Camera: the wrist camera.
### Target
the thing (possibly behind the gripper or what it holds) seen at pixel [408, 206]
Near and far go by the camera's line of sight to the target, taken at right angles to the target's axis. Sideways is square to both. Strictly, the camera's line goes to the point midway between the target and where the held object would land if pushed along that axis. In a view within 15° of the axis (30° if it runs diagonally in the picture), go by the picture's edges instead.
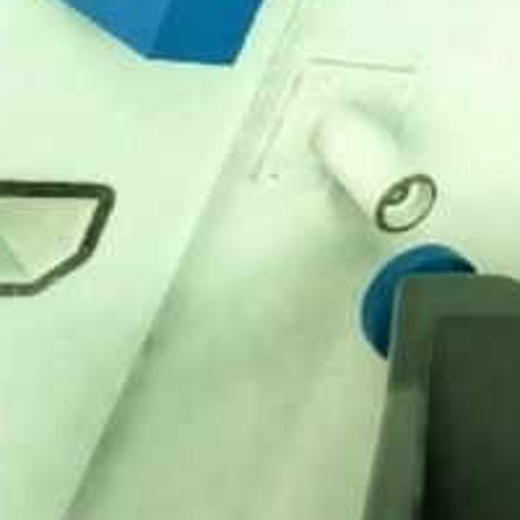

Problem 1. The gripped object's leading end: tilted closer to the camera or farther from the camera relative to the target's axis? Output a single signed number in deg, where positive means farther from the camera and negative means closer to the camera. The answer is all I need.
13

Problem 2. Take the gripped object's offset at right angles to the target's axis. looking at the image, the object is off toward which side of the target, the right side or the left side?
the left side

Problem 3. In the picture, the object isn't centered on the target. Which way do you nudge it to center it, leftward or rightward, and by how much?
Rightward, 6.5 mm

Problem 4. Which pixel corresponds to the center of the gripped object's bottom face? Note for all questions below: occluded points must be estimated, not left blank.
[414, 298]

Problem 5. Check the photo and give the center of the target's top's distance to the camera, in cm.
21.8 cm

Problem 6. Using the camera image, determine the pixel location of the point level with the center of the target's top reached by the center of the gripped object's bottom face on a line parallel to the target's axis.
[366, 243]

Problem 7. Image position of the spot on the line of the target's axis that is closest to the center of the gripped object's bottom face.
[457, 260]
